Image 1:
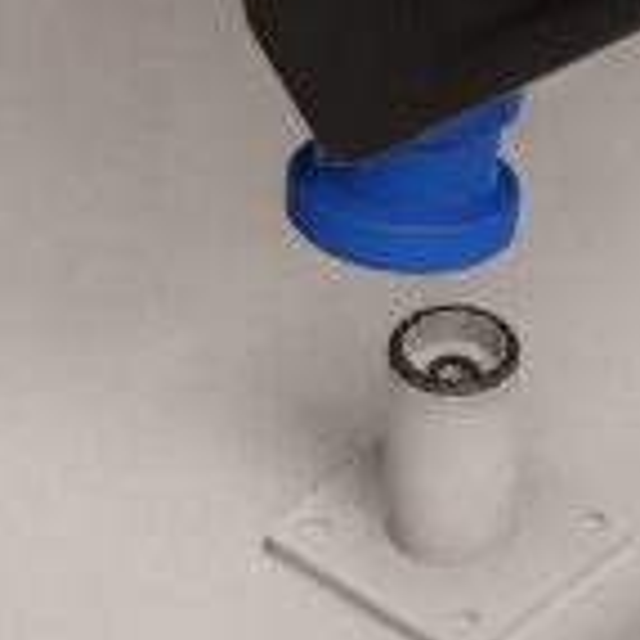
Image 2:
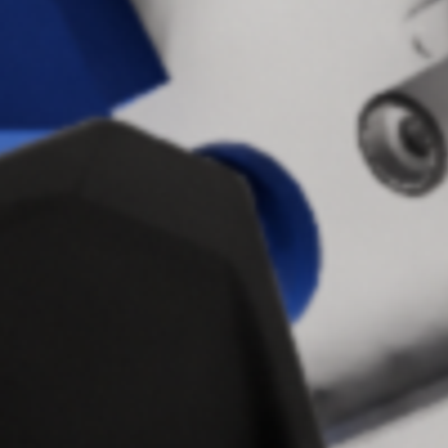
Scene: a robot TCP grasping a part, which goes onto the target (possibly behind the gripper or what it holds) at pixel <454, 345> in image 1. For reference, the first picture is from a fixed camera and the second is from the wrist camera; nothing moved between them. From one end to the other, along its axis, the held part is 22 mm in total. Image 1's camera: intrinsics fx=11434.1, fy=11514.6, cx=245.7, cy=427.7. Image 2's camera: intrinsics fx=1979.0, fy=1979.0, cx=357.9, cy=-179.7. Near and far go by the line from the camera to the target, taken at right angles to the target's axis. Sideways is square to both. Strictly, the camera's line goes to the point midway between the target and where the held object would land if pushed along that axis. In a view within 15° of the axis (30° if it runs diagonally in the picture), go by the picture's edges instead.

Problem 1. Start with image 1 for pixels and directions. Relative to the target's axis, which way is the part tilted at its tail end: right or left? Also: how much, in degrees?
5 deg right

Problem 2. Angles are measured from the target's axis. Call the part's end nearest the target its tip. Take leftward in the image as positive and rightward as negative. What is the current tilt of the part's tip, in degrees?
5°

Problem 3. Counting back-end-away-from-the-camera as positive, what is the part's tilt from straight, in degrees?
13 degrees

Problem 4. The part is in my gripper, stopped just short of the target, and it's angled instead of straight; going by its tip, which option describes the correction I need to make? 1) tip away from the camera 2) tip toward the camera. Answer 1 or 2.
1

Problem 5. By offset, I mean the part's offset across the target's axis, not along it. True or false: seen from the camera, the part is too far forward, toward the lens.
True
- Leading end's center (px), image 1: (399, 221)
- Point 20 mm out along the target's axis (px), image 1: (459, 100)
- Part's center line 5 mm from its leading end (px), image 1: (408, 149)
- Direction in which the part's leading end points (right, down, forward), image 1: [-0.10, 0.87, 0.48]
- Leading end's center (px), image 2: (238, 239)
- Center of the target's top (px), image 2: (398, 146)
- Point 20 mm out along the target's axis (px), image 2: (220, 252)
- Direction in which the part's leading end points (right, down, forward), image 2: [0.50, -0.06, 0.86]
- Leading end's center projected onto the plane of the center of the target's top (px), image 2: (355, 170)
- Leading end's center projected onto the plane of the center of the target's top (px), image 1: (397, 386)
